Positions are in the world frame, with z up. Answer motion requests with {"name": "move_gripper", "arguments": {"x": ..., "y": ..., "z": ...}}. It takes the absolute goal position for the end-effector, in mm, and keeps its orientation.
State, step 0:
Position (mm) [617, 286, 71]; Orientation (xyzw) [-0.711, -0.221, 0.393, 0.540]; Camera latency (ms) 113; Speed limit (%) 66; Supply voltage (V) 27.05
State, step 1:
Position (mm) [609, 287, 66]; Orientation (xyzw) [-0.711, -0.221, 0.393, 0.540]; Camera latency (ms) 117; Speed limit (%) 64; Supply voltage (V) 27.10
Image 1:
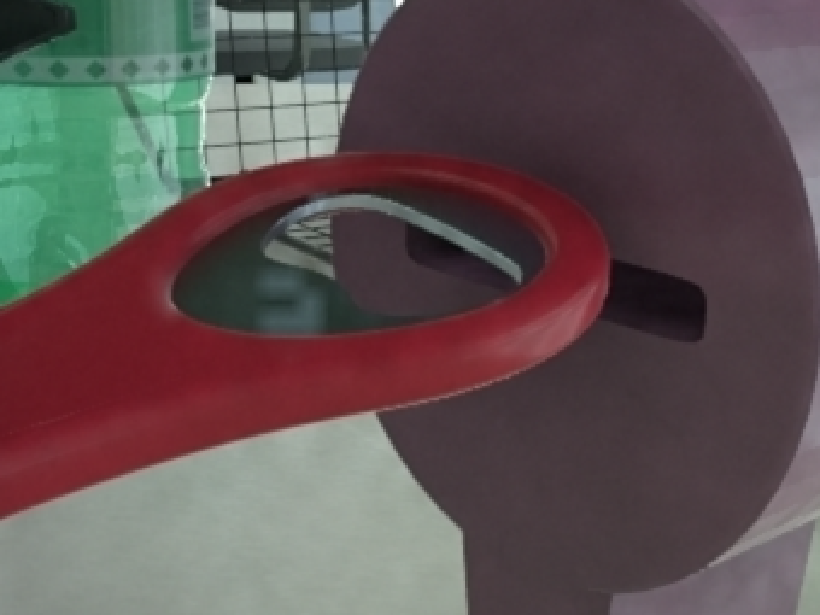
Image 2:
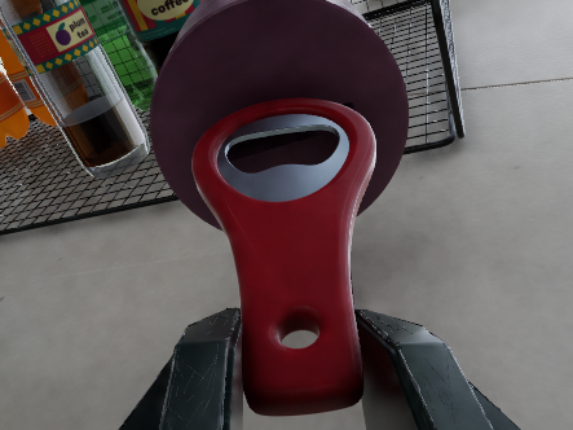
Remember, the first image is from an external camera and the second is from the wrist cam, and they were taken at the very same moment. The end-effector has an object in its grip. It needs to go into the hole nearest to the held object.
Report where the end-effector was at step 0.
[617, 286, 71]

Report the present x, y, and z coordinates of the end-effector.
[609, 287, 66]

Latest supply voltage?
27.10 V
